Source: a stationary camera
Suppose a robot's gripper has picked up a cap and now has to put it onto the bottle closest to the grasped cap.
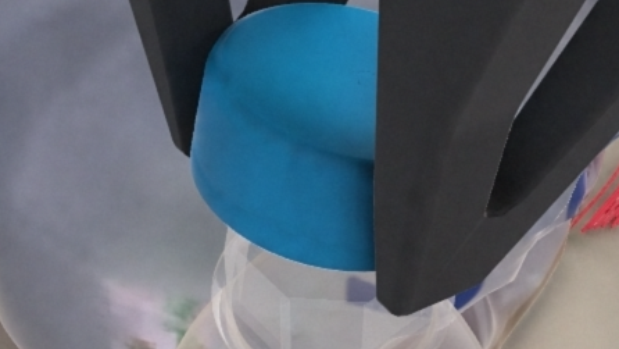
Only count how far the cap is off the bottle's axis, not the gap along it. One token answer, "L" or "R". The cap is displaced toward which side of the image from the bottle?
L

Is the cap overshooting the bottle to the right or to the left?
left

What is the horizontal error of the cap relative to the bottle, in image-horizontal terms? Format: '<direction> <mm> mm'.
left 1 mm

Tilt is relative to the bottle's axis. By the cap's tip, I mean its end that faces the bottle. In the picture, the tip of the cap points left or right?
left

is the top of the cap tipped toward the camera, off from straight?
no

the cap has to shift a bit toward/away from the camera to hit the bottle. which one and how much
toward, 2 mm

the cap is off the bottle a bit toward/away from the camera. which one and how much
away, 2 mm

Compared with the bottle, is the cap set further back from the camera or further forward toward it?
Further back
